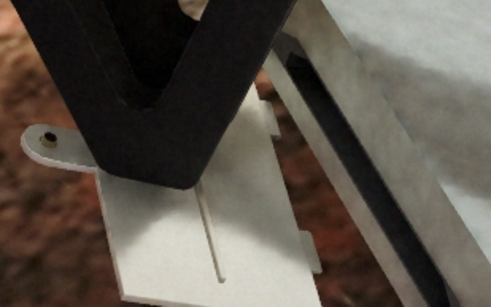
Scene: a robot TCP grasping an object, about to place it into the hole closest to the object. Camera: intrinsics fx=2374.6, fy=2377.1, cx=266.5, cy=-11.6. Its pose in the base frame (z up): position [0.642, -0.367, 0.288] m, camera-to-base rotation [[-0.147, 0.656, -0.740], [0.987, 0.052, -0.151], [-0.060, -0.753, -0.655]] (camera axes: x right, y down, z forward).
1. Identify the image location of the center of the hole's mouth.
(366, 178)
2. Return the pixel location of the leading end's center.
(295, 184)
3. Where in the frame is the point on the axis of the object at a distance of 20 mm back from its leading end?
(174, 165)
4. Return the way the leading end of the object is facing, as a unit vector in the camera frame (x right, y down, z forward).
[0.90, 0.18, 0.40]
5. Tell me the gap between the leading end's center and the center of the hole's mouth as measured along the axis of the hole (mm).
3.3
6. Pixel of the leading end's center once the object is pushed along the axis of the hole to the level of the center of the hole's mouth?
(314, 184)
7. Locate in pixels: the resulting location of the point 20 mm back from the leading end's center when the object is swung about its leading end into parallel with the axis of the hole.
(175, 189)
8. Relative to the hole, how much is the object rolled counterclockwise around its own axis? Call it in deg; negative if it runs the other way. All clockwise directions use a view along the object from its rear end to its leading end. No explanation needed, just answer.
-4
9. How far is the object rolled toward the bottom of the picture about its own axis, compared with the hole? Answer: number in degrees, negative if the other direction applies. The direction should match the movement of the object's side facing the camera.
+4
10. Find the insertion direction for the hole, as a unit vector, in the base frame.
[-0.47, 0.81, -0.36]
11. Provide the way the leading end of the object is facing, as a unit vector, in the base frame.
[-0.31, 0.84, -0.45]
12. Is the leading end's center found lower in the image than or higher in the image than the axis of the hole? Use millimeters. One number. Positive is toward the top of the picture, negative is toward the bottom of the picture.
-0.6
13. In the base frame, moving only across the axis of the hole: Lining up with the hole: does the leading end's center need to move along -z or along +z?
+z
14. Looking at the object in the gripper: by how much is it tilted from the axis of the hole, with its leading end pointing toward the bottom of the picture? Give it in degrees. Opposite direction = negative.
+10
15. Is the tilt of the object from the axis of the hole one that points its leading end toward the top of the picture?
no
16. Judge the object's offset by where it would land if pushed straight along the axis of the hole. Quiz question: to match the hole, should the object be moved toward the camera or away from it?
Toward it
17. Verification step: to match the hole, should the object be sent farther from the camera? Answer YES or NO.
NO
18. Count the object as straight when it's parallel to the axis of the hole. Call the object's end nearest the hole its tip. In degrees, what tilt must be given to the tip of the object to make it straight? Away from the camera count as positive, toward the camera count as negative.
+2°
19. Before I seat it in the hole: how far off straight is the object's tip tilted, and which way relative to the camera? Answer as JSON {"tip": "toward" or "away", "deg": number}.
{"tip": "toward", "deg": 2}
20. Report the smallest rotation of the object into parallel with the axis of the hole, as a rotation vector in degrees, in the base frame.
[4, 6, 8]
